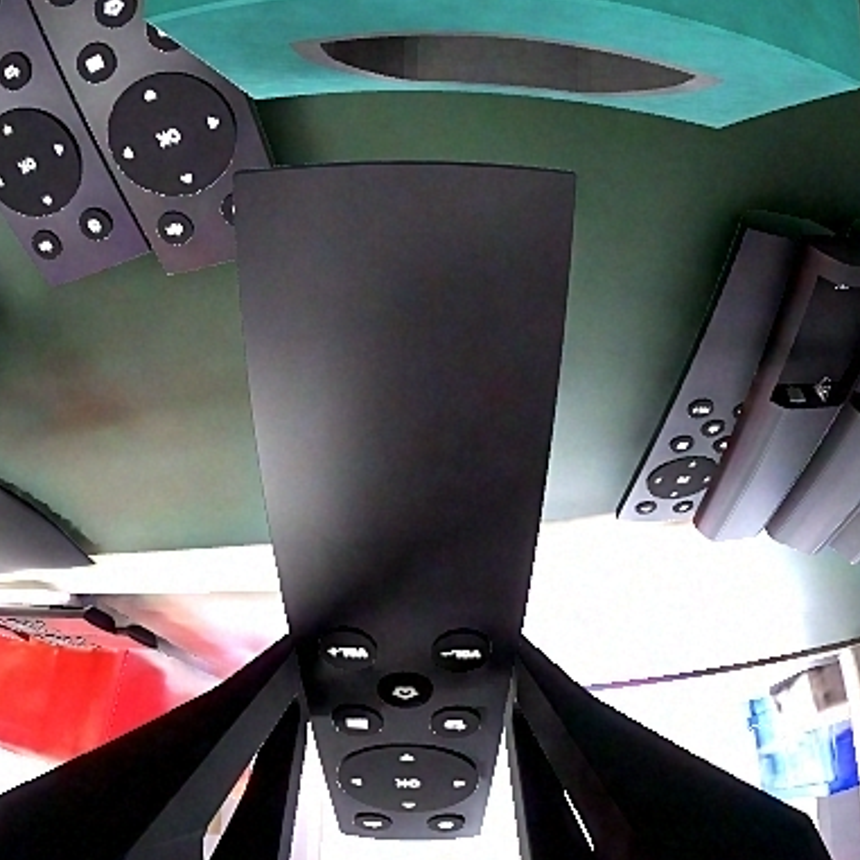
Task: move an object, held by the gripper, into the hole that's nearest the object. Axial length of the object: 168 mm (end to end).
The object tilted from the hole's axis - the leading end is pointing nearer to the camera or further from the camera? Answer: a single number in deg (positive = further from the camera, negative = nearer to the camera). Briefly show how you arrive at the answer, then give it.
If it were straight, the object would be seen about 81° from end-on
It's seen about 87° from end-on
Its rear end leans 87 - 81 = 6° further from the camera, so its leading end points nearer to the camera
Answer: -6
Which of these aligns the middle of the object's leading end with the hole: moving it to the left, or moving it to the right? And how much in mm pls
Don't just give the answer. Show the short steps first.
Leading end at (405, 163), hole at (507, 64)
Gap along the axis ≈ 14.7 mm
Pushed straight in, it lands at (407, 62)
Its miss has a component of 100.8 px to the left
Scale that way ≈ 7.69 px/mm
Offset = 100.8 / 7.69 = 13.1 mm
Answer: 13.1 mm right
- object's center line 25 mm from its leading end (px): (403, 341)
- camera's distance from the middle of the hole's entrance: 7.9 cm
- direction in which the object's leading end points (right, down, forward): [0.02, -0.87, -0.50]
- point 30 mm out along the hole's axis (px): (501, 278)
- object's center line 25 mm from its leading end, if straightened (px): (402, 345)
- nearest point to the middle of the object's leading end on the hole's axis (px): (505, 166)
